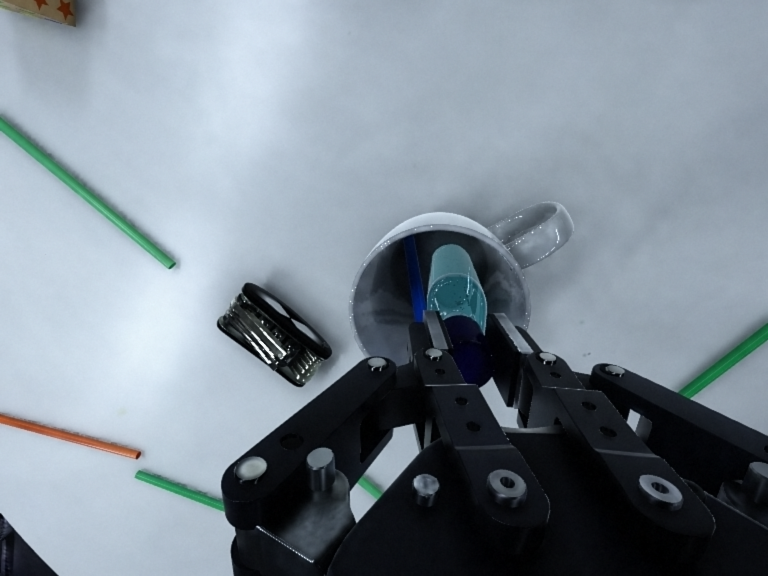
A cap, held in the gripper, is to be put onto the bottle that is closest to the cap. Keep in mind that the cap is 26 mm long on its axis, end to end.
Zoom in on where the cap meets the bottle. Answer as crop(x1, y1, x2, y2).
crop(390, 260, 520, 390)
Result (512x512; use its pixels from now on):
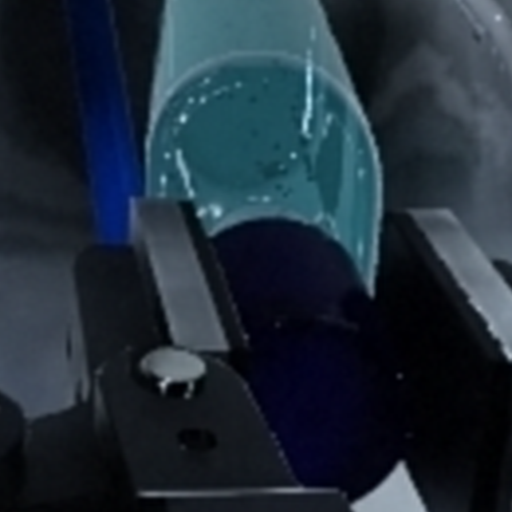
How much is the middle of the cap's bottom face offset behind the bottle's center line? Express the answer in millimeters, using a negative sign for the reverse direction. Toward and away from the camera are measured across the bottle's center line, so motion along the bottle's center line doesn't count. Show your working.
Leading end at (267, 303), bottle at (264, 259)
Gap along the axis ≈ 19.3 mm
Pushed straight on, it lands at (261, 238)
Its miss has a component of 20.6 px toward the viewer
Scale that way ≈ 7.1 px/mm
Offset = 20.6 / 7.1 = 2.9 mm
Answer: -2.9
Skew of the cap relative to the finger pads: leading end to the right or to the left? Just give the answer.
right
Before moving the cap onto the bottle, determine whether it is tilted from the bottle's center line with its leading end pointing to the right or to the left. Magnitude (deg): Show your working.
Leading end at (267, 303)
20 mm back along its center line: (291, 390)
If it were straight, that would be at (276, 386)
The difference has a component of 14.8 px to the right
At about 9.71 px/mm, that's 14.8 / 9.71 = 1.5 mm
Its back end leans asin(1.5 / 20) = 4° that way, so its leading end points to the left
Answer: 4° left
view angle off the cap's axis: 28°
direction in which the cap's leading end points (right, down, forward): [0.06, -0.34, 0.94]
